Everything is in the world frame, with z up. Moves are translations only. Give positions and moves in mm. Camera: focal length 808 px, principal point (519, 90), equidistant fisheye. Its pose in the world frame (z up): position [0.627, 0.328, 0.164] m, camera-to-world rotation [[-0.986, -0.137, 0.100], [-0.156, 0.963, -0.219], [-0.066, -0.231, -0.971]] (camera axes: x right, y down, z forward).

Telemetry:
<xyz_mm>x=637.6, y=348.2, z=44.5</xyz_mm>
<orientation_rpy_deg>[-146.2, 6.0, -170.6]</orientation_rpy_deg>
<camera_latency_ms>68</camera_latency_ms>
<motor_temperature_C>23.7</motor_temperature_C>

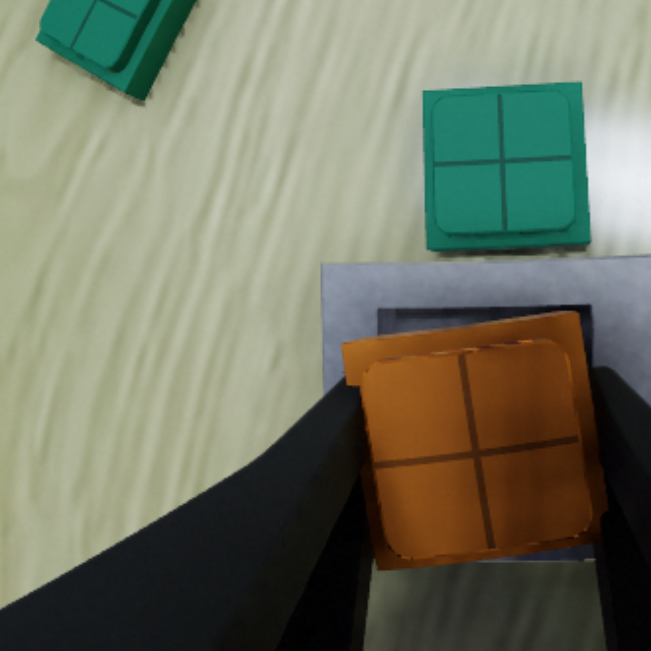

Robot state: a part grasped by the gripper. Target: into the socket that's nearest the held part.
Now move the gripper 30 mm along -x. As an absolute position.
x=607.6, y=348.2, z=44.5
